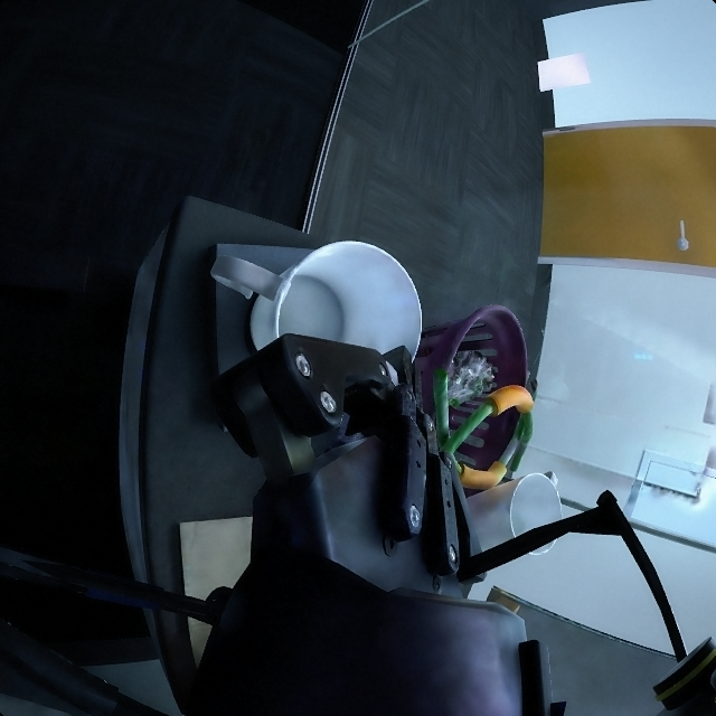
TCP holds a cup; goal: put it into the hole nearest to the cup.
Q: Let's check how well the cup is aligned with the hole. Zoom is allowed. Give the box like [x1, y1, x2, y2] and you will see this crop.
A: [220, 180, 450, 410]
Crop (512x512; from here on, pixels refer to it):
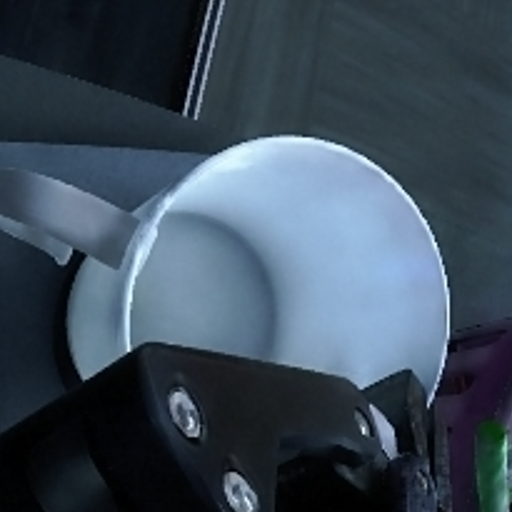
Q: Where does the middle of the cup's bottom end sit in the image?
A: [172, 319]
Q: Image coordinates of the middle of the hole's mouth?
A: [154, 328]
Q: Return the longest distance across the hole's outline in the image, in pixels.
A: 221 px
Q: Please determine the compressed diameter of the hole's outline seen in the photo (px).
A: 188 px
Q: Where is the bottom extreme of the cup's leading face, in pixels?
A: [155, 428]
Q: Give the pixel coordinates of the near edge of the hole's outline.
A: [52, 312]
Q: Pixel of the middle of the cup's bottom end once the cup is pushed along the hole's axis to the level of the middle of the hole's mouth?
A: [156, 317]
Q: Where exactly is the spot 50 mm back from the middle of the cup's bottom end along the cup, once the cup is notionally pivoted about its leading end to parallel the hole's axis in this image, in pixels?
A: [275, 336]
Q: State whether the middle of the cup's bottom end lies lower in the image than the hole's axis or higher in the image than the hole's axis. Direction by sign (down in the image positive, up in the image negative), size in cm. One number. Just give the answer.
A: -0.35
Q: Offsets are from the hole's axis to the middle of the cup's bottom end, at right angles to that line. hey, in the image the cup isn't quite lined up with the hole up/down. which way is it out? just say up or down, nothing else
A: up
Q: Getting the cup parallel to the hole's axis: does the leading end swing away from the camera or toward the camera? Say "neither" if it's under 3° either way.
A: Toward
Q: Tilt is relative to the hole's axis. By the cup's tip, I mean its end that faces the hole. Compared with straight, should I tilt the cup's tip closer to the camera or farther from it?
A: Closer to the camera.
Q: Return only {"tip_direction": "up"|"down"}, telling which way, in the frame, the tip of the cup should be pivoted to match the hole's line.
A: {"tip_direction": "up"}
